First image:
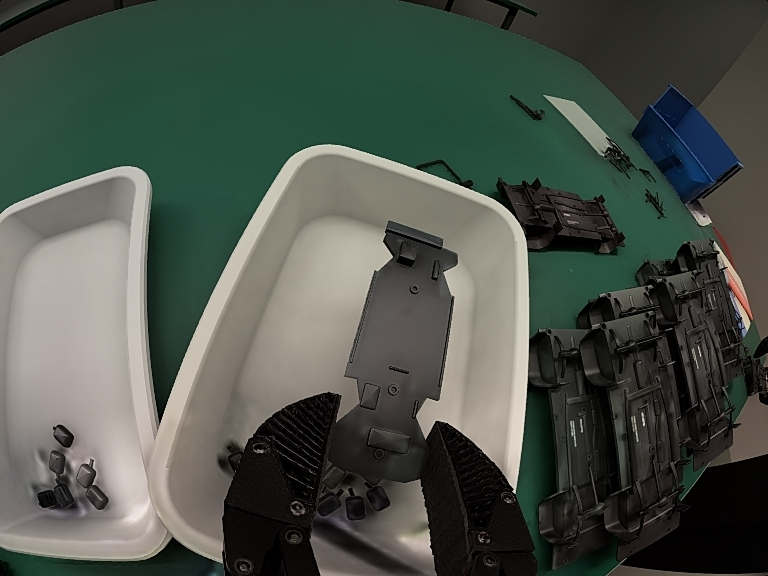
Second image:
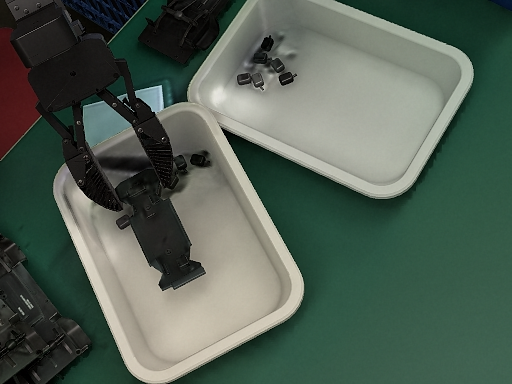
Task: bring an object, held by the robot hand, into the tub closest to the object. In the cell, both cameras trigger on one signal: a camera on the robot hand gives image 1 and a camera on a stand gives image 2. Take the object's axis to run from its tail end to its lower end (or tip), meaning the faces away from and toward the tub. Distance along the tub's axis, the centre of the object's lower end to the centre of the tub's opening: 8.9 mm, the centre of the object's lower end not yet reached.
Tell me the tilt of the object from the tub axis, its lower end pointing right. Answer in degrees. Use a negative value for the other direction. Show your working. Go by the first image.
Lower end at (402, 341)
10 mm back along its center line: (408, 334)
If it were straight, that would be at (408, 334)
The difference has a component of 0.1 px left
At about 2.05 px/mm, that's 0.1 / 2.05 = 0.0 mm
Its tail end leans asin(0.0 / 10) = 0° that way
Final answer: 0

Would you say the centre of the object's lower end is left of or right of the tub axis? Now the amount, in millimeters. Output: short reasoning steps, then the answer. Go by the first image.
Lower end at (402, 341), tub at (382, 334)
Gap along the axis ≈ 8.9 mm
Pushed straight in, it lands at (397, 346)
Its miss has a component of 14.9 px right
Scale that way ≈ 1.88 px/mm
Offset = 14.9 / 1.88 = 7.9 mm
Final answer: right, 7.9 mm

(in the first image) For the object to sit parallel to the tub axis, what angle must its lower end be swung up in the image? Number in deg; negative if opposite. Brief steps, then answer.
Lower end at (402, 341)
10 mm back along its center line: (408, 334)
If it were straight, that would be at (408, 334)
The difference has a component of 0.1 px down in the image
At about 2.02 px/mm, that's 0.1 / 2.02 = 0.0 mm
Its tail end leans asin(0.0 / 10) = 0° that way
Final answer: 0

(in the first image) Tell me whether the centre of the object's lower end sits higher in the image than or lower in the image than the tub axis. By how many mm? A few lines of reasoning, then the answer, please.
Lower end at (402, 341), tub at (382, 334)
Gap along the axis ≈ 8.9 mm
Pushed straight in, it lands at (397, 346)
Its miss has a component of 11.3 px down in the image
Scale that way ≈ 1.83 px/mm
Offset = 11.3 / 1.83 = 6.2 mm
Final answer: lower, 6.2 mm

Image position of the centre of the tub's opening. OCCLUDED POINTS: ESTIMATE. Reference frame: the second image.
(171, 232)

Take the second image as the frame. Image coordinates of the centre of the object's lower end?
(158, 229)

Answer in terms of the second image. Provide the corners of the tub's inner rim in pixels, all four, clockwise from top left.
(54, 174), (194, 101), (302, 297), (144, 381)

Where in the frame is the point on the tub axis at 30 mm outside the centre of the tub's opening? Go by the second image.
(162, 220)

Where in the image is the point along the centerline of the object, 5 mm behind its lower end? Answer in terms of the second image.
(157, 227)

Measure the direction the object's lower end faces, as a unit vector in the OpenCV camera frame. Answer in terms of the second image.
[0.19, 0.43, 0.88]

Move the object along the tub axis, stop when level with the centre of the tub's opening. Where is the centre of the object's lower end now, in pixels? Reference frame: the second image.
(161, 232)
